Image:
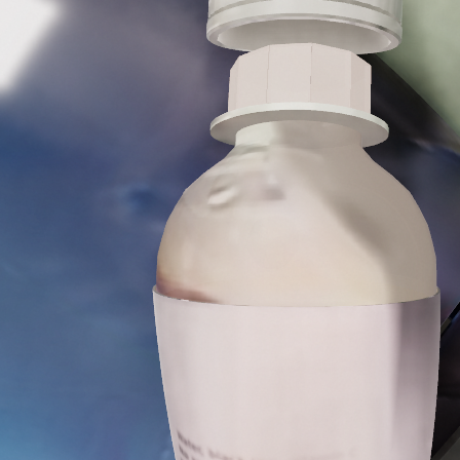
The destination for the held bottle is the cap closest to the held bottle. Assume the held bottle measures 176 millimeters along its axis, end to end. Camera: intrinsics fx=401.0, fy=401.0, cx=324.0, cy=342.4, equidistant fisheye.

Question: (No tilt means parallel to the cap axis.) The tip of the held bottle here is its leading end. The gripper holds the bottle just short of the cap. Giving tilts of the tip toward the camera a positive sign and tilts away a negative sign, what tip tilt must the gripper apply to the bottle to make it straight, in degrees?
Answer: +15°

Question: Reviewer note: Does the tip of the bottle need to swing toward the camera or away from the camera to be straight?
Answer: The tip needs to swing 15° toward the camera.

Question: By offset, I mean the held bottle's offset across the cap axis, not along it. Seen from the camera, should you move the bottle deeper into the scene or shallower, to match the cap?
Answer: Shallower

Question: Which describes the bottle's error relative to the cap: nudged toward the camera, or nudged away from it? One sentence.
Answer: It's nudged away from the camera.

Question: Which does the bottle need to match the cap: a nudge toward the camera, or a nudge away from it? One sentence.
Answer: It needs a nudge toward the camera.
